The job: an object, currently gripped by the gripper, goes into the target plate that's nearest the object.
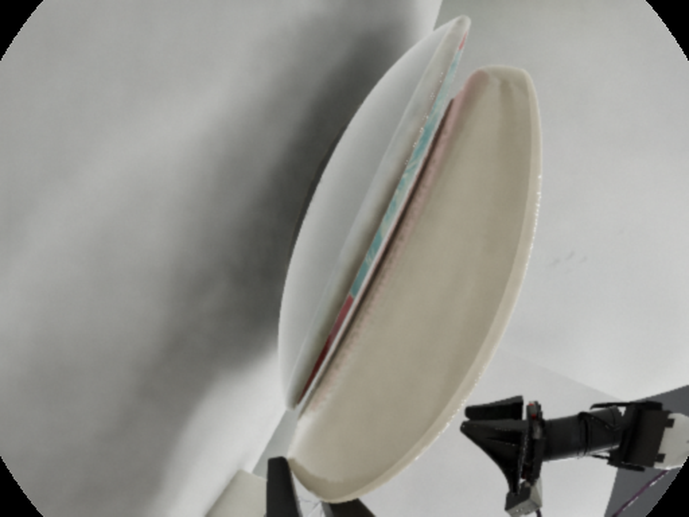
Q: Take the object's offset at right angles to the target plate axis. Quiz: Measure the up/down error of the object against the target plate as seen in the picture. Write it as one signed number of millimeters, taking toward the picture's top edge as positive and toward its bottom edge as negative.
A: -23.5 mm
